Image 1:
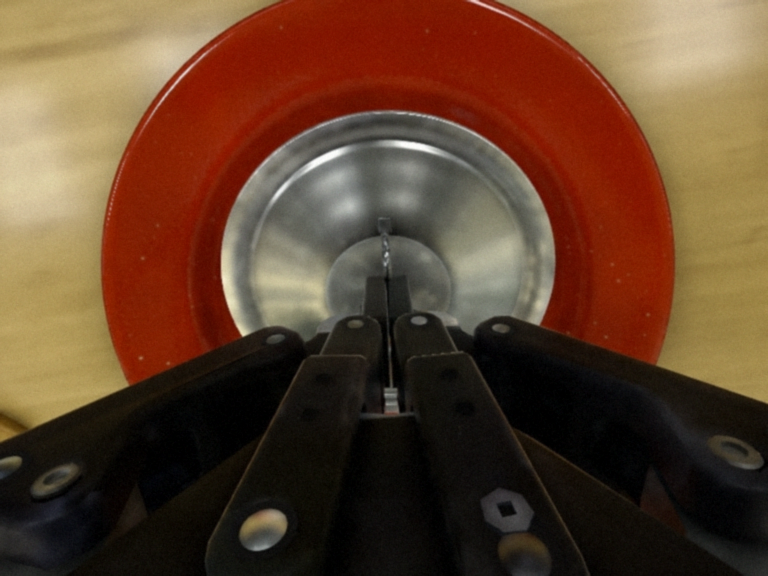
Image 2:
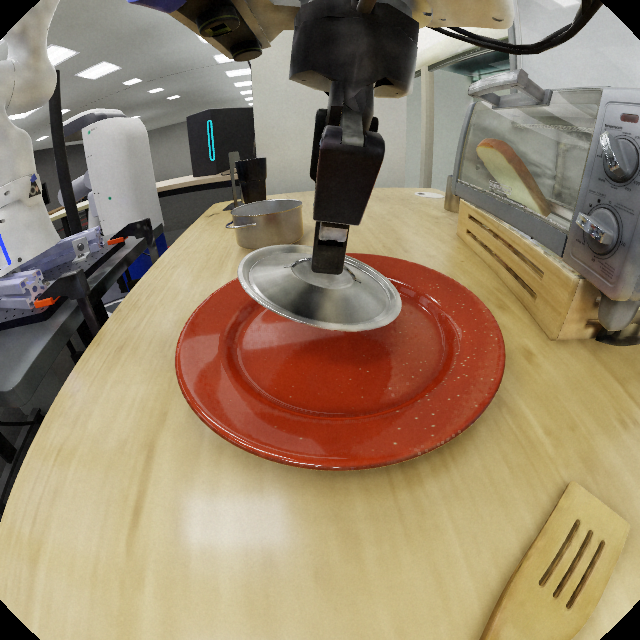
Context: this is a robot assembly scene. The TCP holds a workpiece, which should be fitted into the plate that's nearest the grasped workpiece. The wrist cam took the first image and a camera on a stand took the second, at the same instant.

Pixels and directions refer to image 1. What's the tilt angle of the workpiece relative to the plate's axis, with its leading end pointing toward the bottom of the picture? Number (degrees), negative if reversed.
-16
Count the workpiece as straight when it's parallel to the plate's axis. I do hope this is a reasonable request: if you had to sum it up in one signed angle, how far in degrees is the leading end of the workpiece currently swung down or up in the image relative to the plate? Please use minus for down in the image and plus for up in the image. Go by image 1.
+16°
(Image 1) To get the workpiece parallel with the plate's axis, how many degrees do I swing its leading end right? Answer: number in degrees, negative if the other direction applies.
+1
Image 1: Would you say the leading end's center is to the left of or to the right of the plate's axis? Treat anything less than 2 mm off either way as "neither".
neither
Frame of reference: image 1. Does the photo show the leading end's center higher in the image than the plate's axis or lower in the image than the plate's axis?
higher
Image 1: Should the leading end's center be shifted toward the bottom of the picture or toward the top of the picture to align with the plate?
down
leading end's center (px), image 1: [387, 283]
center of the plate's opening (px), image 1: [387, 301]
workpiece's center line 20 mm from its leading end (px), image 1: [388, 310]
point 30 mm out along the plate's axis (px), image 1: [387, 319]
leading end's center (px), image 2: [320, 283]
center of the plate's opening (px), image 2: [339, 312]
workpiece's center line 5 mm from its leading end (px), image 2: [322, 277]
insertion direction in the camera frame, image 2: [0.06, 0.82, 0.56]
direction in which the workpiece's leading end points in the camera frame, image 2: [-0.23, 0.80, 0.55]
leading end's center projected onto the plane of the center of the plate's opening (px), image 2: [322, 312]
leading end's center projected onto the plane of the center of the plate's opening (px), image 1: [387, 273]
